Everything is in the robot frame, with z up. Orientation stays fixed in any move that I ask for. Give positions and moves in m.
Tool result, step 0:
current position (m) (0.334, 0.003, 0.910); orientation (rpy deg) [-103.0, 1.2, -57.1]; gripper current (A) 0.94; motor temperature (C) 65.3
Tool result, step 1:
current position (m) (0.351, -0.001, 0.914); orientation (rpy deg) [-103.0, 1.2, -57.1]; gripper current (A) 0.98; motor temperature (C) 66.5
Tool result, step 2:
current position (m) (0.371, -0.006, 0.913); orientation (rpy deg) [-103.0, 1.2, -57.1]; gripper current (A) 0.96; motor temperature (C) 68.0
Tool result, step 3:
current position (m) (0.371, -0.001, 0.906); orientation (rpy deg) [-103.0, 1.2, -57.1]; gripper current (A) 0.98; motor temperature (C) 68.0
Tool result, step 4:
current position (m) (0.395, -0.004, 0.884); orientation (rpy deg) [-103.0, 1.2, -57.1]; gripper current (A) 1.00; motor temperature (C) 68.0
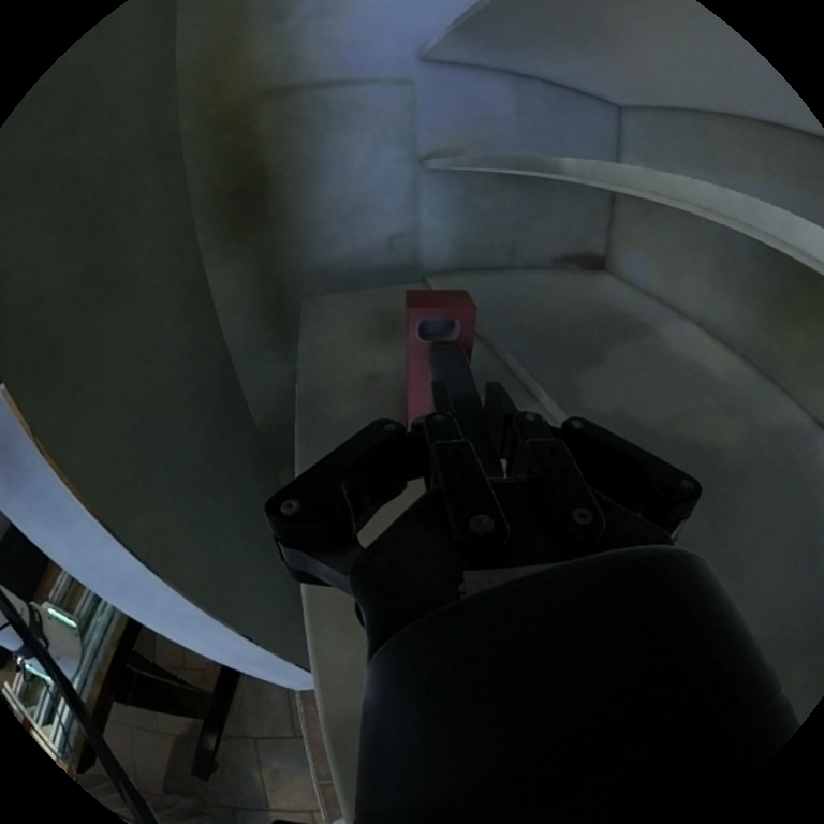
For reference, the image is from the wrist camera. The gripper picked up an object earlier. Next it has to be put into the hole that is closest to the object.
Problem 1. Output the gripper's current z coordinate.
0.884 m
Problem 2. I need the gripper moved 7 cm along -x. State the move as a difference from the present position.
(-0.070, 0.000, 0.000)
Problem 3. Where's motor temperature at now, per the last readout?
68.0 C
